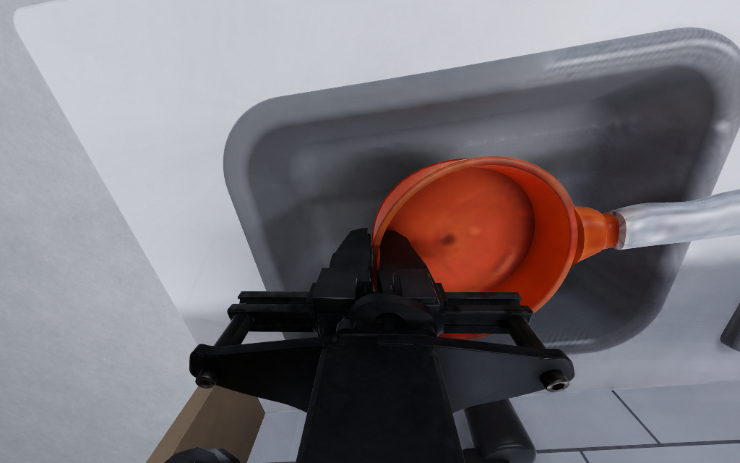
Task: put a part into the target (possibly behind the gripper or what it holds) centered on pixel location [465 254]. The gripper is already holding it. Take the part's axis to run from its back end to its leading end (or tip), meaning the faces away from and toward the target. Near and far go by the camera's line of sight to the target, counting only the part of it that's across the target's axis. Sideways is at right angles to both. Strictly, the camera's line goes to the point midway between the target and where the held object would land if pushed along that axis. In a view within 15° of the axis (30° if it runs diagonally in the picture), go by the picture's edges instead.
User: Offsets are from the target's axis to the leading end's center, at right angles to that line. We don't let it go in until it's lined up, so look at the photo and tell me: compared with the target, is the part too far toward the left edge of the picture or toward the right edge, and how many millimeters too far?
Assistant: Toward the left edge, 1 mm
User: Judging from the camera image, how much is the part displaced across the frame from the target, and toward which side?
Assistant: 1 mm toward the left
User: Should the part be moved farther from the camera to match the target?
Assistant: Yes
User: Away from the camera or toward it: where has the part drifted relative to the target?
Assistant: Toward it
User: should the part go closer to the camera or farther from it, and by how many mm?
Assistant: farther from the camera, 12 mm
